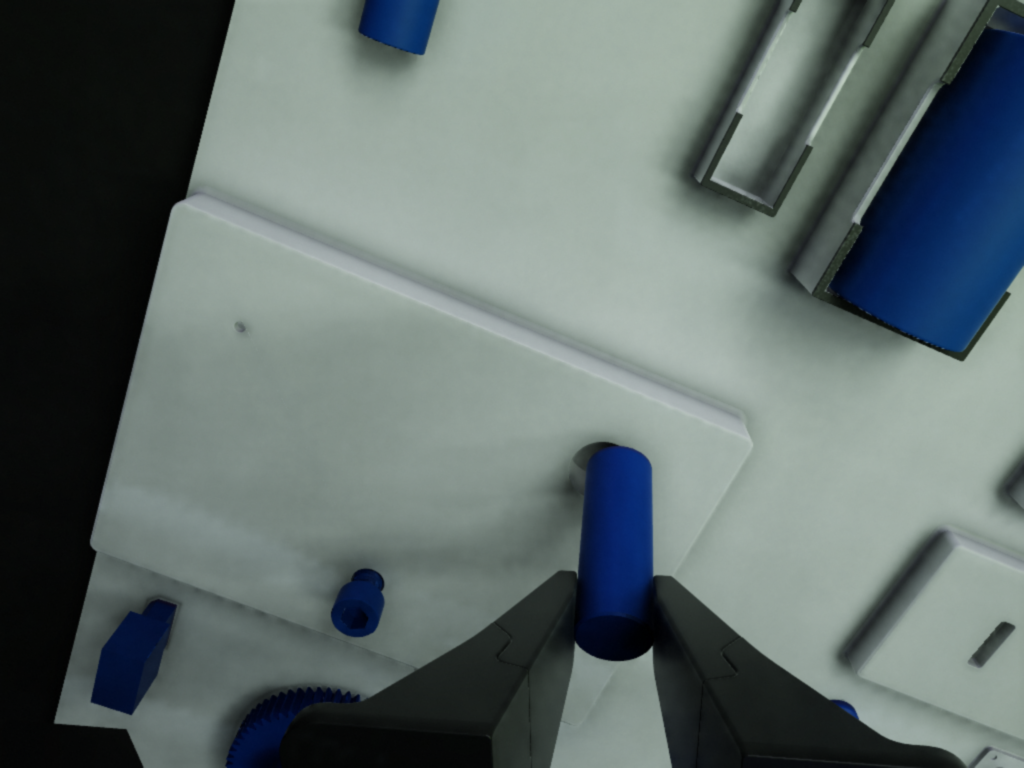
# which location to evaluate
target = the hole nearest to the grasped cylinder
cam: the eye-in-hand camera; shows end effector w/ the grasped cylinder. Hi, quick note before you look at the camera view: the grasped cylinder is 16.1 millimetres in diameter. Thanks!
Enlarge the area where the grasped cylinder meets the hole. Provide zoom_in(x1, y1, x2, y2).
zoom_in(460, 360, 800, 700)
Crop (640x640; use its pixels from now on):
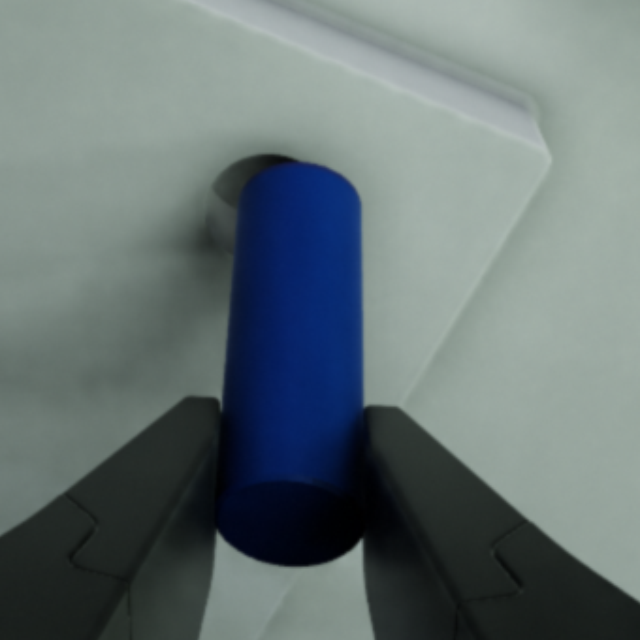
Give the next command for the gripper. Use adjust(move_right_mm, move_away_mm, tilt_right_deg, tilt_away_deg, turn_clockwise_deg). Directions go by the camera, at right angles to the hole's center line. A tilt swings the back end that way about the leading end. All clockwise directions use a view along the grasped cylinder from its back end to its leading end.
adjust(-4.3, 3.0, 6, -14, 0)
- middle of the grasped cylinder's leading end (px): (299, 205)
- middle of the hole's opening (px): (267, 210)
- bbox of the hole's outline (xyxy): [204, 155, 330, 264]
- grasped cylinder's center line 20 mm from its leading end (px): (295, 319)
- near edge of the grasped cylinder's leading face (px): (293, 159)
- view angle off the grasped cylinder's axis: 43°
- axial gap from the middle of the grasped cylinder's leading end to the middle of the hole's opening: 4.6 mm
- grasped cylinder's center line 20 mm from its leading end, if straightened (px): (309, 287)
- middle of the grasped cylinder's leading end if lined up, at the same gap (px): (269, 227)
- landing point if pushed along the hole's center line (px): (297, 188)
